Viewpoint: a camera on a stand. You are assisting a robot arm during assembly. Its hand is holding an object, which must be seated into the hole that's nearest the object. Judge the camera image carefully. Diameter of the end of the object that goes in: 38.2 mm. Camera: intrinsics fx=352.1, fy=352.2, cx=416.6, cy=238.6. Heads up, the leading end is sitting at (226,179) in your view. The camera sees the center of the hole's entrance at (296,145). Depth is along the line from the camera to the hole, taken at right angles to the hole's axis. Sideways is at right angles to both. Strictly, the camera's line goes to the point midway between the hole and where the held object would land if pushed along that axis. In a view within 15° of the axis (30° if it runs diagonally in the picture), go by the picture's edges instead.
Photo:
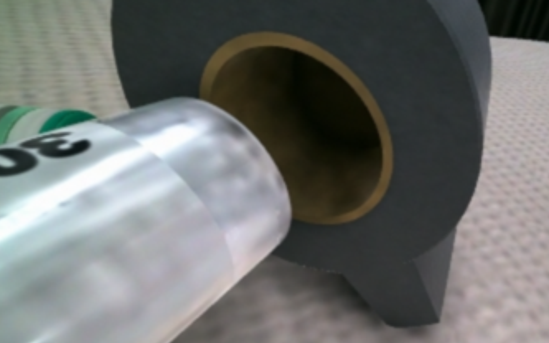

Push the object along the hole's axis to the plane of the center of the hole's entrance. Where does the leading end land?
(239,168)
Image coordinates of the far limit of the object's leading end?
(198,209)
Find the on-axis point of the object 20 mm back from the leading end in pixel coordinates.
(143,226)
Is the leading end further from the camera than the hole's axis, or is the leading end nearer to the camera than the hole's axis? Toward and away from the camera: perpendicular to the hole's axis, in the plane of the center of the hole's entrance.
further
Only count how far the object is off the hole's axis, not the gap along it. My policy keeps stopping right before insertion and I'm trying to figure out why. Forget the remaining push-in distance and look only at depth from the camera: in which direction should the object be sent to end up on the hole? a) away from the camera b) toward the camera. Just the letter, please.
b
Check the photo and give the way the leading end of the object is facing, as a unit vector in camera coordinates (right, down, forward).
[0.37, -0.56, 0.74]
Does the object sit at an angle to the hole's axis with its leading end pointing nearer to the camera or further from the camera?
nearer
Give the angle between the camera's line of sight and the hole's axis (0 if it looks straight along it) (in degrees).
39
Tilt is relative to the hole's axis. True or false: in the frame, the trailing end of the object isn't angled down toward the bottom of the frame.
True
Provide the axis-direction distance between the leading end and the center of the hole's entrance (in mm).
5
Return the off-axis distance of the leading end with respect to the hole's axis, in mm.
18
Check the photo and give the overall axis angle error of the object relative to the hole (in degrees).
11
